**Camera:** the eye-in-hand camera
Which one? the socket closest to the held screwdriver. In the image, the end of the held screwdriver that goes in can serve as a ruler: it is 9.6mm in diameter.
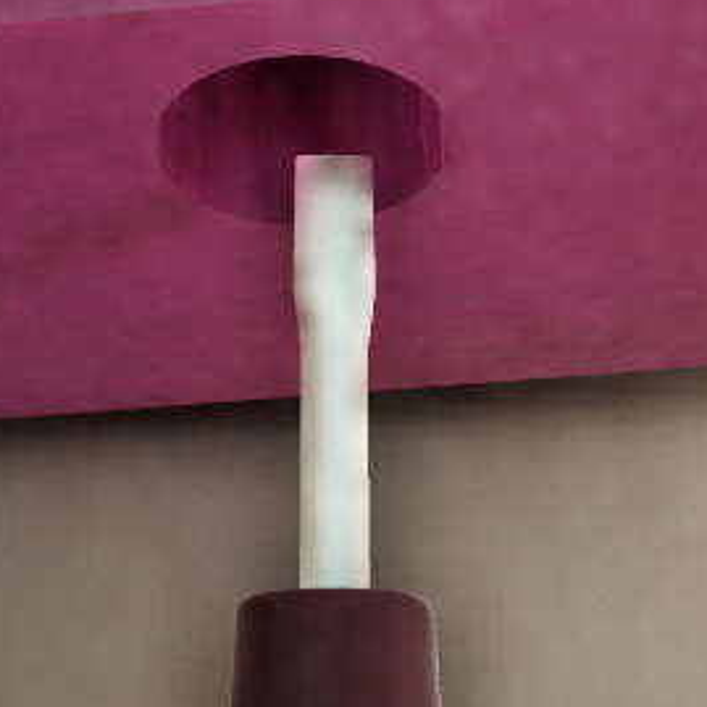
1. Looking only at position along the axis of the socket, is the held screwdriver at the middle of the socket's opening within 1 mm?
yes
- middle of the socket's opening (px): (302, 146)
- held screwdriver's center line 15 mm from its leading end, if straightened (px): (341, 428)
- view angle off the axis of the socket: 55°
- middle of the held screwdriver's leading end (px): (333, 157)
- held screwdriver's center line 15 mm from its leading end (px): (334, 451)

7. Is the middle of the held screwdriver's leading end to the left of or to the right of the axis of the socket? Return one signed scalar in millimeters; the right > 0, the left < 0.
2

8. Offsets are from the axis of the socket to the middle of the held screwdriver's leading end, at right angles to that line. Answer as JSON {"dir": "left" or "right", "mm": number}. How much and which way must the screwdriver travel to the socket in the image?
{"dir": "left", "mm": 2}

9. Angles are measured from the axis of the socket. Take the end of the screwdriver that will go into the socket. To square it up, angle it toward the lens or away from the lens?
Away from the lens

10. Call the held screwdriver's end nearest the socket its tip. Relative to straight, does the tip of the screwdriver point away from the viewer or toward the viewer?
toward
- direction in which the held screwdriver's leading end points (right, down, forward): [-0.01, -0.96, 0.29]
